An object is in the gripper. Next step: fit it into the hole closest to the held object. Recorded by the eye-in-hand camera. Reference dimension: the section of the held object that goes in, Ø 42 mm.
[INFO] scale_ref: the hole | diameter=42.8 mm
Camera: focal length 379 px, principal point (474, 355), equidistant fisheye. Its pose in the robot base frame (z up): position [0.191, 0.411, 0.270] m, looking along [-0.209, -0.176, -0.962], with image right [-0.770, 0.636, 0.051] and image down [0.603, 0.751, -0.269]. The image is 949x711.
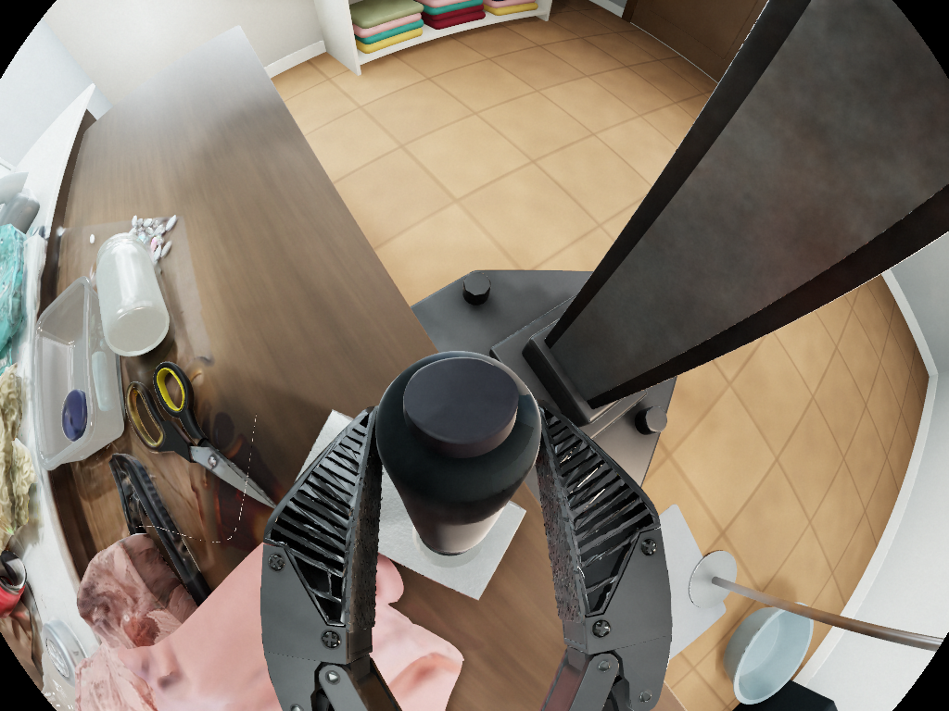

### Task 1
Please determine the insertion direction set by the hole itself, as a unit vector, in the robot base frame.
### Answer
[0.00, 0.00, -1.00]
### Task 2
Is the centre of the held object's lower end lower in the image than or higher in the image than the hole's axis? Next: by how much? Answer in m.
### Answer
Higher, 0.009 m
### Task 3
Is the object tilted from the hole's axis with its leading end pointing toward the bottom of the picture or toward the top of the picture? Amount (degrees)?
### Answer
Down, 24°
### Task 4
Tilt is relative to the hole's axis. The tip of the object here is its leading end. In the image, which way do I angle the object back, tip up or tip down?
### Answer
Tip up
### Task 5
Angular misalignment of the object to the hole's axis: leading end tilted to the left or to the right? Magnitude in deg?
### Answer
Left, 1°
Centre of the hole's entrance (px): (448, 534)
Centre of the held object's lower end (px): (451, 522)
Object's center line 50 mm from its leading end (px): (453, 495)
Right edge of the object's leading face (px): (484, 522)
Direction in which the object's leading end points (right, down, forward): [-0.07, 0.64, 0.77]
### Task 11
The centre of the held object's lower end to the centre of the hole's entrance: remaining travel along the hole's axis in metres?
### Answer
Unclear when looking along the axis: about 0.000 to 0.015 m. A side view would settle it.
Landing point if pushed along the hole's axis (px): (452, 519)
